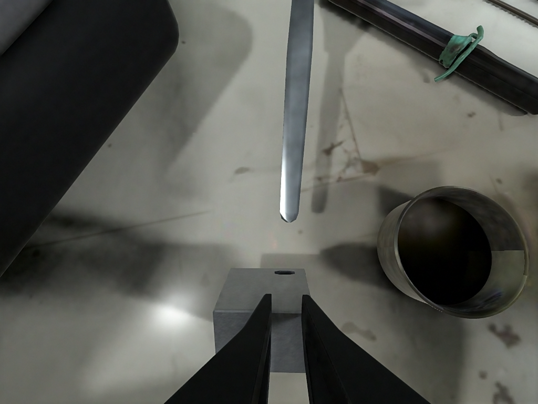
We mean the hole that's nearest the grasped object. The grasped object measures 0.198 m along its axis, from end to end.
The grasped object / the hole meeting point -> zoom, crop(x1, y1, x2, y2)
crop(200, 140, 370, 310)
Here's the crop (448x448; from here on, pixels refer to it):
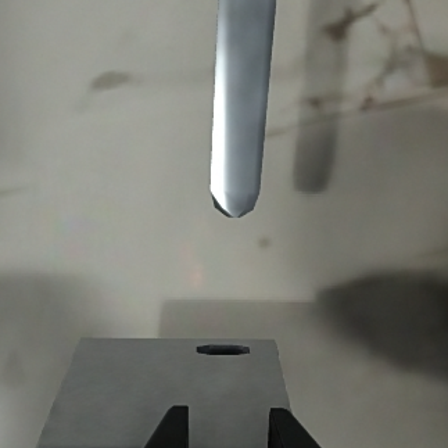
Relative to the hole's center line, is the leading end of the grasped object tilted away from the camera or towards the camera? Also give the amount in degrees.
towards, 13 deg
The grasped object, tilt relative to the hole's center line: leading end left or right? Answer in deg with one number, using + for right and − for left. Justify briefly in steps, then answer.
Leading end at (233, 216)
30 mm back along its center line: (241, 85)
If it were straight, that would be at (234, 85)
The difference has a component of 7.3 px right
At about 4.5 px/mm, that's 7.3 / 4.5 = 1.6 mm
Its back end leans asin(1.6 / 30) = 3° that way, so its leading end points left
=> -3
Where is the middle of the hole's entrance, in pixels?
(222, 349)
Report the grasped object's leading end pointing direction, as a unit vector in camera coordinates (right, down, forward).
[-0.06, 1.00, 0.00]
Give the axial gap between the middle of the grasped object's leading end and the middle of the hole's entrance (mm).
32.6 mm
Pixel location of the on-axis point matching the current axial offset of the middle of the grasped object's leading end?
(223, 218)
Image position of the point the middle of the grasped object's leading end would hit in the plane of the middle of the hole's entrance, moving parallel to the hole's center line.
(232, 347)
